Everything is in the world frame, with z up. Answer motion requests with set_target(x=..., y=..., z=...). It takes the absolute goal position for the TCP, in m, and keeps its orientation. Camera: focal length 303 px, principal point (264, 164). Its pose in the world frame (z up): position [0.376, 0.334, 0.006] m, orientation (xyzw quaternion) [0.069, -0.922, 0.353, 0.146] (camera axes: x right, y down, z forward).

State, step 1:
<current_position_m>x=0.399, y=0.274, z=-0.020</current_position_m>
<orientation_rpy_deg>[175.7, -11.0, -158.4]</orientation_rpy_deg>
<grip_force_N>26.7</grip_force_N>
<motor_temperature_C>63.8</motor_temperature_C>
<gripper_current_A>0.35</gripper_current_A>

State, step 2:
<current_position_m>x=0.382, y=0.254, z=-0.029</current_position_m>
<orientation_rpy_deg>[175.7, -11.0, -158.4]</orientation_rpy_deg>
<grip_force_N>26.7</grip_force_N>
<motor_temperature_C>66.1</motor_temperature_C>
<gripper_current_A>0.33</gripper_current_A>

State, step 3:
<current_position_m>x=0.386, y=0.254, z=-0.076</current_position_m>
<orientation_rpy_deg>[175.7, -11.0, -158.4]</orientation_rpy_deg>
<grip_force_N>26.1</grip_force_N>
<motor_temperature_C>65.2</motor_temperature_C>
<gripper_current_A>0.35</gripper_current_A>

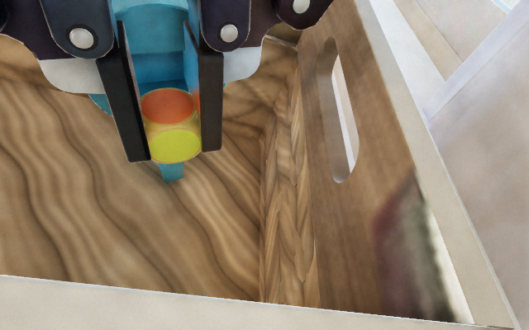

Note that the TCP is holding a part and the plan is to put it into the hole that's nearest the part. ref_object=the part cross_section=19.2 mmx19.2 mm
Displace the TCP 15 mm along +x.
set_target(x=0.401, y=0.254, z=-0.076)
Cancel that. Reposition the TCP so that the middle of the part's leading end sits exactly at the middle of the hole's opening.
set_target(x=0.392, y=0.236, z=-0.076)
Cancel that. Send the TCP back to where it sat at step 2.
set_target(x=0.382, y=0.254, z=-0.029)
